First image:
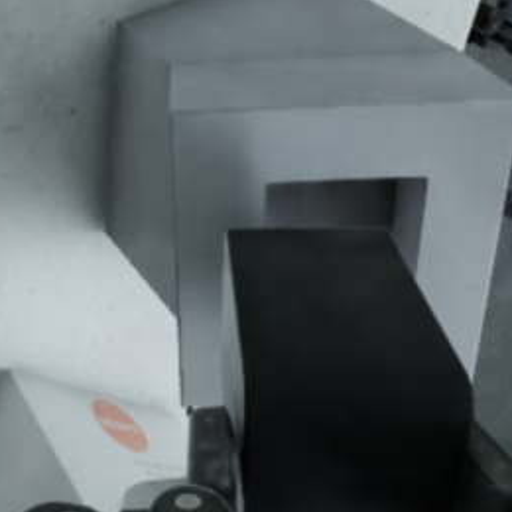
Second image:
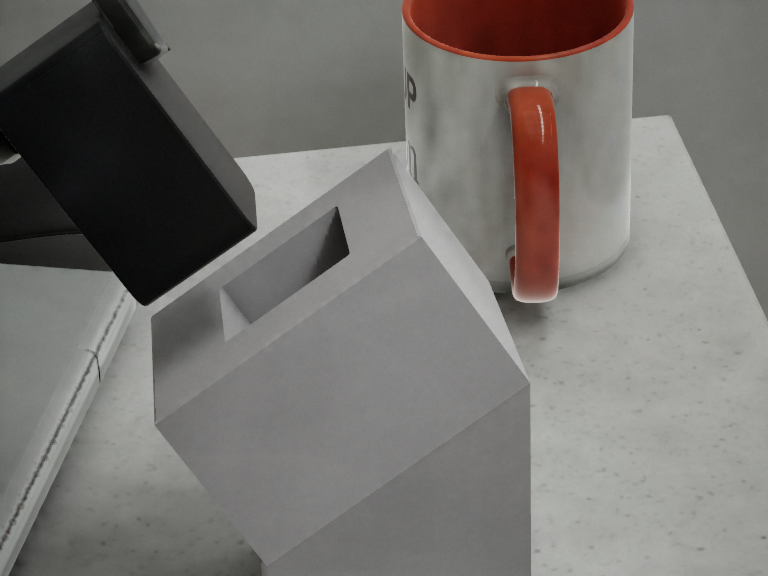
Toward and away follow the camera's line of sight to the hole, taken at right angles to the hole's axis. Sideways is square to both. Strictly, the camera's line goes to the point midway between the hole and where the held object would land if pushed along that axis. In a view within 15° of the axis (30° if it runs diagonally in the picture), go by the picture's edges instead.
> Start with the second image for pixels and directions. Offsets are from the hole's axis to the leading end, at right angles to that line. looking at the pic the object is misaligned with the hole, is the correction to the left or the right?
to the right
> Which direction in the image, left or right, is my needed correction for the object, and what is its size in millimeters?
Right, 15 mm
